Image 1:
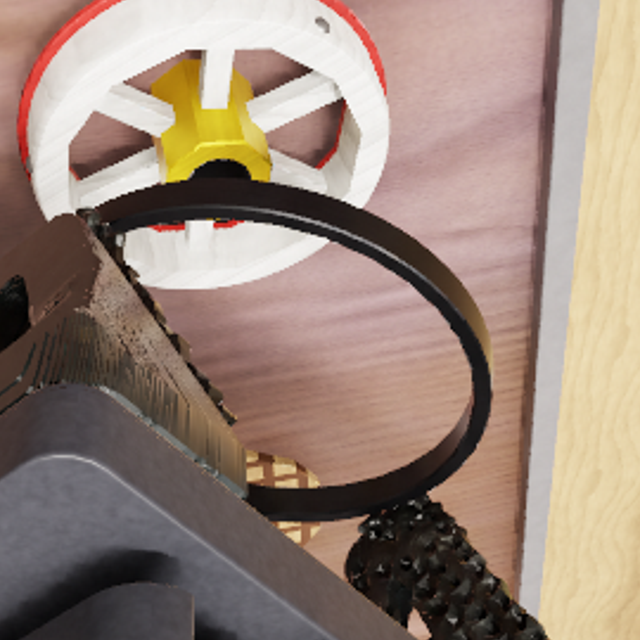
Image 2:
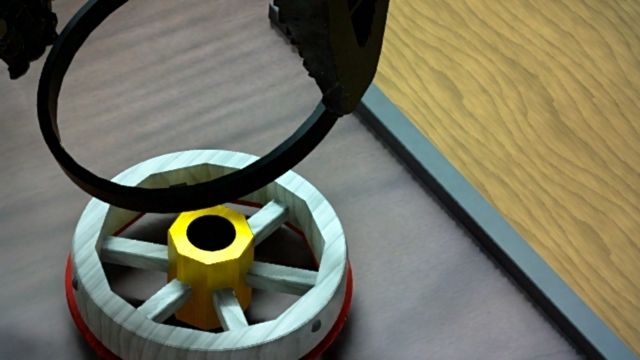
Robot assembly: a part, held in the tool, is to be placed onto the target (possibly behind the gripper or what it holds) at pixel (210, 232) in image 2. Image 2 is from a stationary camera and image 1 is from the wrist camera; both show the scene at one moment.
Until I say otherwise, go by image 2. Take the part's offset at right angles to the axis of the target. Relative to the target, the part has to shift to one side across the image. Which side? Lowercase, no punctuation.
right

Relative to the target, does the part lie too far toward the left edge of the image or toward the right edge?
It lies too far toward the left edge.

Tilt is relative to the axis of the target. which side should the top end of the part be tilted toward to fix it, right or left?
right

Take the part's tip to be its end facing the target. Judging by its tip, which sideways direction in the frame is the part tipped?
Right

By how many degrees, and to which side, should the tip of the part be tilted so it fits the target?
19° to the left

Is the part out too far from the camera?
Yes

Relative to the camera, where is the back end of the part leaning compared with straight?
Toward the camera

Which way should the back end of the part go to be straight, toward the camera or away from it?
Away from the camera, by 7°.

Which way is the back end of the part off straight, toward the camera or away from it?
Toward the camera, by 7°.
